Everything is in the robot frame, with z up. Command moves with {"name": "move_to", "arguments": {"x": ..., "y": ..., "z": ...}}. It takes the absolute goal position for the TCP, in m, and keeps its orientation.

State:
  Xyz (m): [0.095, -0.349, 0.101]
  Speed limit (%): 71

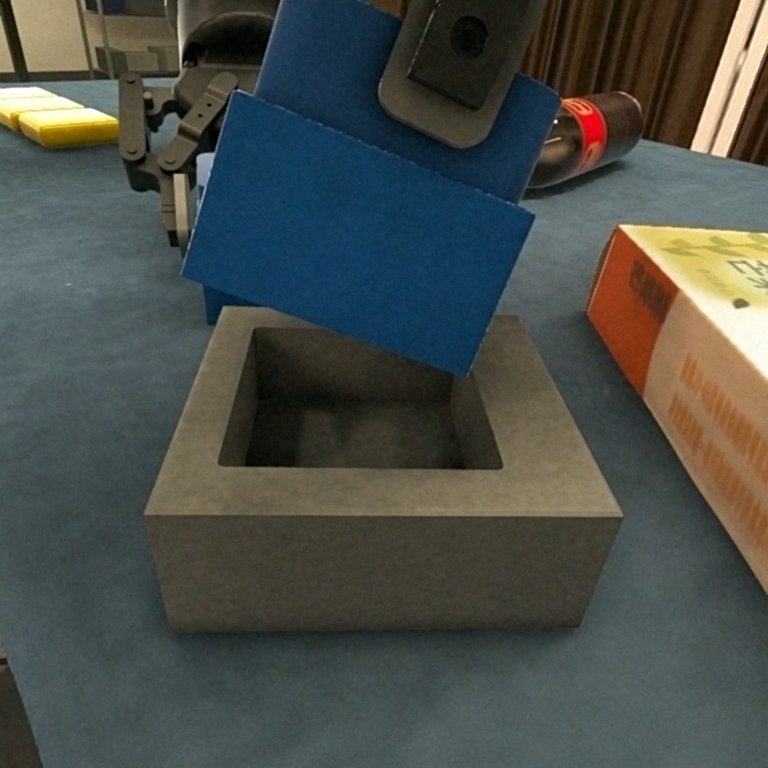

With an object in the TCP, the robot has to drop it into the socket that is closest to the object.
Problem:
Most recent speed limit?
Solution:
71%
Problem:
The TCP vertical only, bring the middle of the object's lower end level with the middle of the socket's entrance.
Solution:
{"name": "move_to", "arguments": {"x": 0.095, "y": -0.349, "z": 0.080}}
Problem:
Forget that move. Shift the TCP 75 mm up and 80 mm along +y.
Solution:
{"name": "move_to", "arguments": {"x": 0.095, "y": -0.269, "z": 0.176}}
